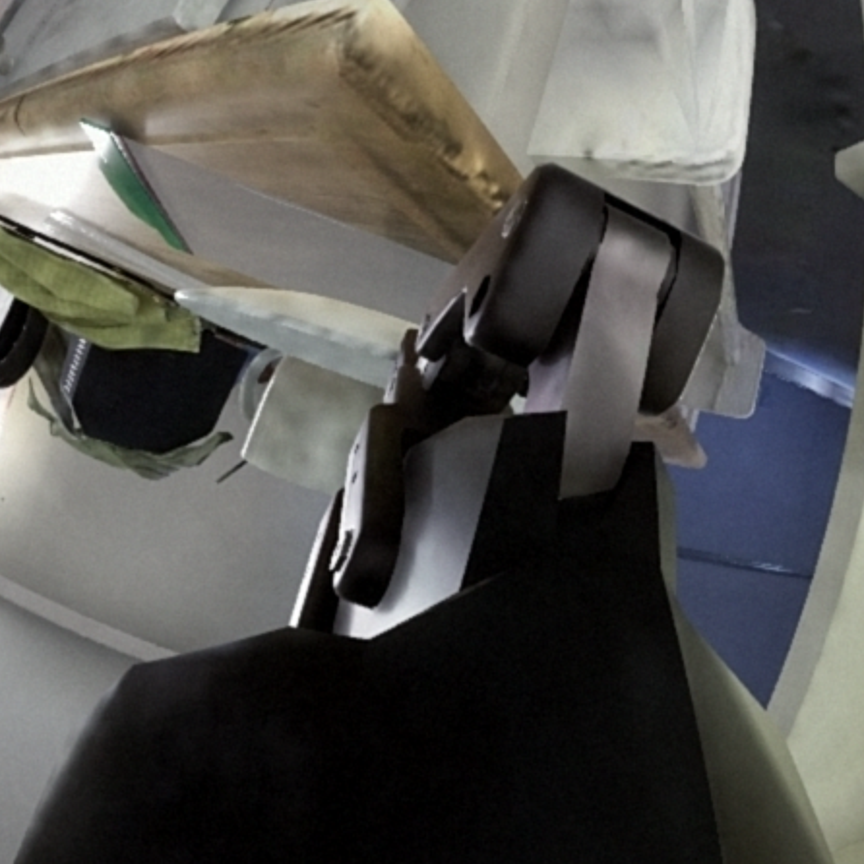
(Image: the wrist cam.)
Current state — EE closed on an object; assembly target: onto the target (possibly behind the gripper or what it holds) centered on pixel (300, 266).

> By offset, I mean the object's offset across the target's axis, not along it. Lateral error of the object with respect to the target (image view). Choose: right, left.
Right
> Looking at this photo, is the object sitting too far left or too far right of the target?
It's sitting too far right.
